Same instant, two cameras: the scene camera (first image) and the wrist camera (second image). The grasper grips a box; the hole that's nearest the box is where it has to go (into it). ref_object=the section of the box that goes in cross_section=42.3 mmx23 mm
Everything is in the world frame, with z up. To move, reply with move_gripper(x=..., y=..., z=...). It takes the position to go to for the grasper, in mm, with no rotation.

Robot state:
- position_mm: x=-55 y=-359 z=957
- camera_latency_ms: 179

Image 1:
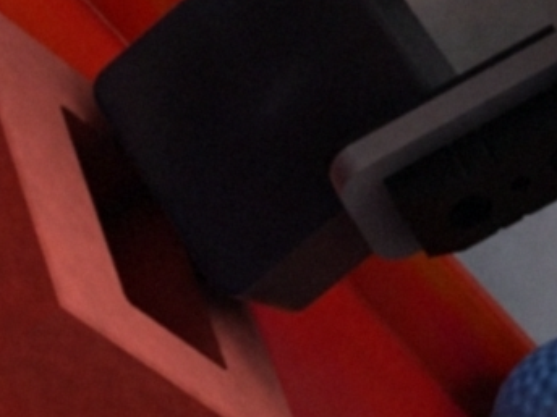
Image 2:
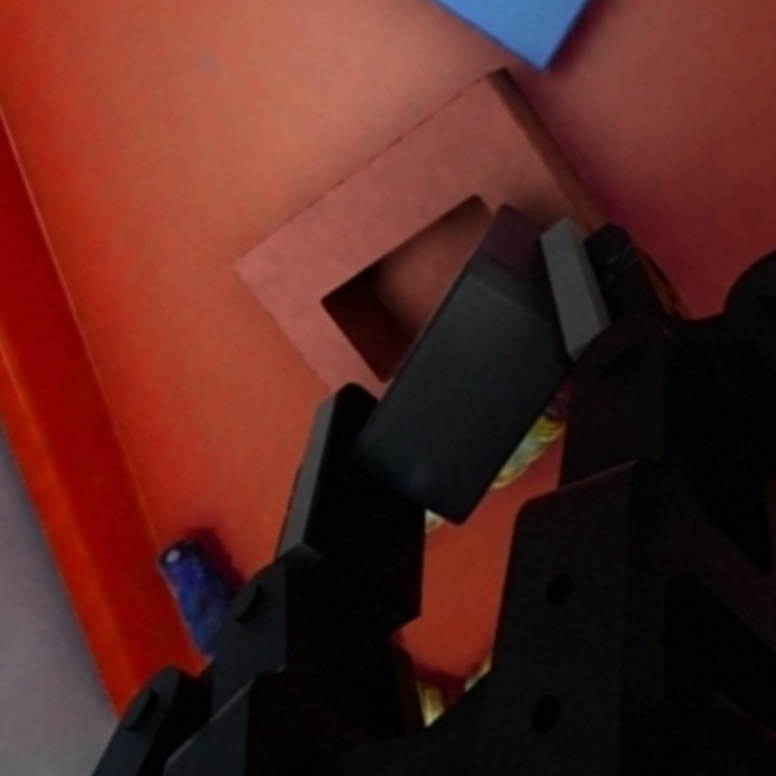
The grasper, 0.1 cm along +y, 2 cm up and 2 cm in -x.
move_gripper(x=-75, y=-358, z=977)
